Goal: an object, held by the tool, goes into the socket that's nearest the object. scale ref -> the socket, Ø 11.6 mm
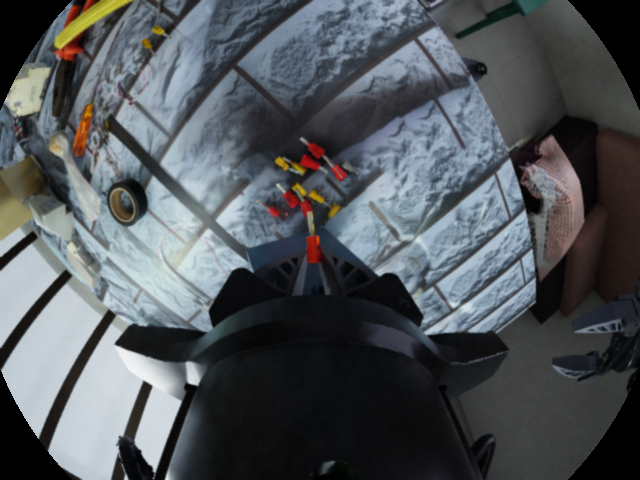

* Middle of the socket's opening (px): (318, 290)
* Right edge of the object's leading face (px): (323, 260)
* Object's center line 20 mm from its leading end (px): (312, 230)
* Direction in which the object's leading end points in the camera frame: [0.09, 0.99, 0.10]
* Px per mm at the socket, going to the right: 1.4
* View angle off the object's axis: 79.2°
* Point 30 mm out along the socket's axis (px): (314, 256)
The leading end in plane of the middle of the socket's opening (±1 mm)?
No
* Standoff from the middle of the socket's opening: 28 mm
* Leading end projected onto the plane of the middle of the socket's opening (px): (318, 293)
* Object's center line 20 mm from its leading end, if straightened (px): (312, 234)
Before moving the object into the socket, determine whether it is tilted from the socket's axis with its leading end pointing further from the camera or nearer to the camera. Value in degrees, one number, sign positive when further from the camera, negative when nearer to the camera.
-23.7
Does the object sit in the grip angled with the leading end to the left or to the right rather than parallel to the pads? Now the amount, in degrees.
7.1° right
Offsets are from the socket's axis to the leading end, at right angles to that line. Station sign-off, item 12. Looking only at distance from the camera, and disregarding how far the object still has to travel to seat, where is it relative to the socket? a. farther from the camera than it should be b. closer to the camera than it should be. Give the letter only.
b
